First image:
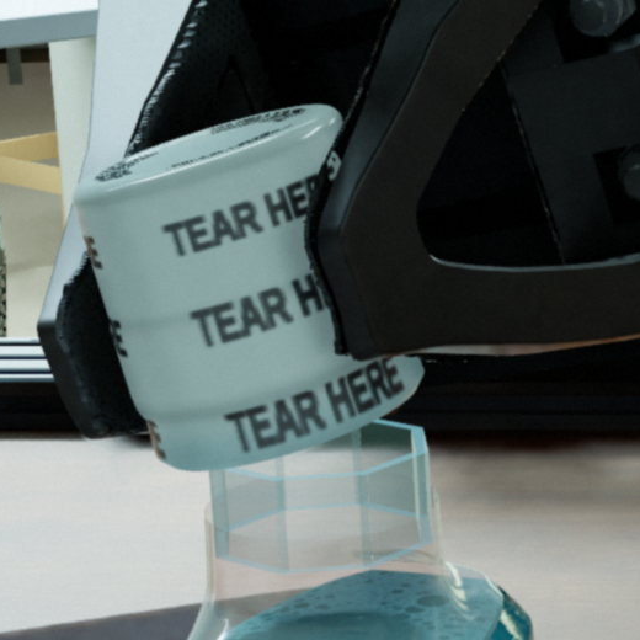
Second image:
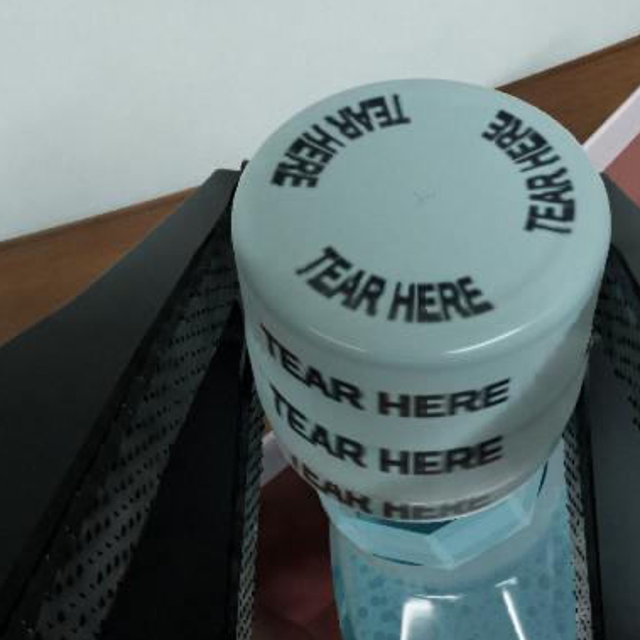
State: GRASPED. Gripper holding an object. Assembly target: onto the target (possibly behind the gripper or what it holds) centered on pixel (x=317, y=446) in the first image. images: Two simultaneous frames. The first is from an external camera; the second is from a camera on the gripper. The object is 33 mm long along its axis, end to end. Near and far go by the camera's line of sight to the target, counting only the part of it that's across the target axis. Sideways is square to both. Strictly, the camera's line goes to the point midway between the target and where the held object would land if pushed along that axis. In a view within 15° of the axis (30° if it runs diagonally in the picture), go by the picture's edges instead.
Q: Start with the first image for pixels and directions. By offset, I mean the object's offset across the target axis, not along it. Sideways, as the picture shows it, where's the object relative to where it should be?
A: Too far left

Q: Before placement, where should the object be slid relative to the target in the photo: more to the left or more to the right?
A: It should be slid more to the right.

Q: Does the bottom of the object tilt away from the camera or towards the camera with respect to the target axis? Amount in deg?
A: 2.0° towards

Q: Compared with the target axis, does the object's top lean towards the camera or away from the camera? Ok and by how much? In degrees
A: 2.0° away

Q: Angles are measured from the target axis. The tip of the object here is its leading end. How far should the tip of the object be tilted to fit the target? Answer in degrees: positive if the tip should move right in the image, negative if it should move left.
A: -13.7°

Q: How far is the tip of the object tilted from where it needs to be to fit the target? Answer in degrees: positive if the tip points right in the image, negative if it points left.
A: +13.7°

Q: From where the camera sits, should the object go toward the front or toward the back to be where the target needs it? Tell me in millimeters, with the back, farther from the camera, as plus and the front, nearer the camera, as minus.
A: +2.6 mm
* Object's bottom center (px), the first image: (292, 420)
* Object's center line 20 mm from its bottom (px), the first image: (238, 253)
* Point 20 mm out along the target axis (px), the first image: (306, 275)
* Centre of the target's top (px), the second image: (416, 435)
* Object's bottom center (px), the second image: (418, 391)
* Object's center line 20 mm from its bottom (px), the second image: (420, 285)
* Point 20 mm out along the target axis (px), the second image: (368, 357)
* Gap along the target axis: 4.0 mm
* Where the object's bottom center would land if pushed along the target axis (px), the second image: (425, 405)
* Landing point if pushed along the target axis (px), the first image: (295, 454)
